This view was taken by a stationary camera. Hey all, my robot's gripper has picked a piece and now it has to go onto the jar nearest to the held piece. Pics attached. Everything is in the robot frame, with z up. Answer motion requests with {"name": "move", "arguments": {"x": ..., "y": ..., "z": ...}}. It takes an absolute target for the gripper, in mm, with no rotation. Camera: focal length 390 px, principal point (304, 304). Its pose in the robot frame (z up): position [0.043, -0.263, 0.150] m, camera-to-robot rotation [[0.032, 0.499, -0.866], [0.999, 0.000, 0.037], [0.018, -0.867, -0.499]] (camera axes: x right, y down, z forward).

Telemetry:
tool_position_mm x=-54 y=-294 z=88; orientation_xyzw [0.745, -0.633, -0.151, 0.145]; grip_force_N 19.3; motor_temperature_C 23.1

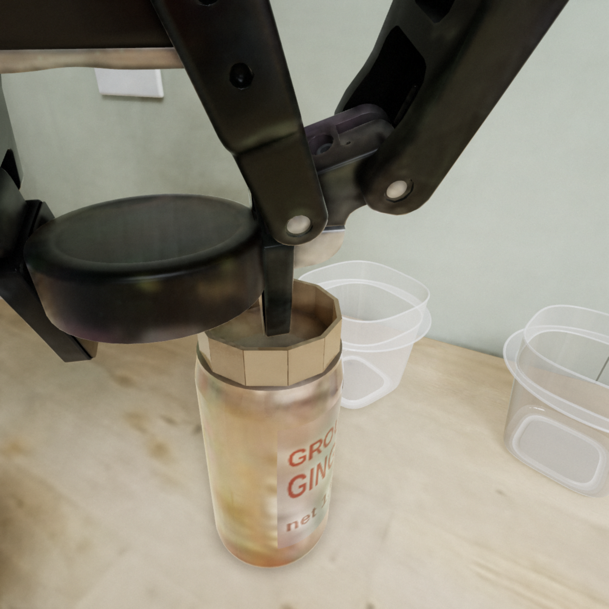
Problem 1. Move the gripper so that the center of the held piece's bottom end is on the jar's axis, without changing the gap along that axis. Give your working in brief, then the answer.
Now at x=-54 y=-294 z=88
Move by x=-16 y=24 z=0
x: -54 - 16 = -70
y: -294 + 24 = -270
z: 88 + 0 = 88
Answer: {"name": "move", "arguments": {"x": -70, "y": -270, "z": 88}}

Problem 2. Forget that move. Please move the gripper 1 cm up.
{"name": "move", "arguments": {"x": -54, "y": -294, "z": 98}}
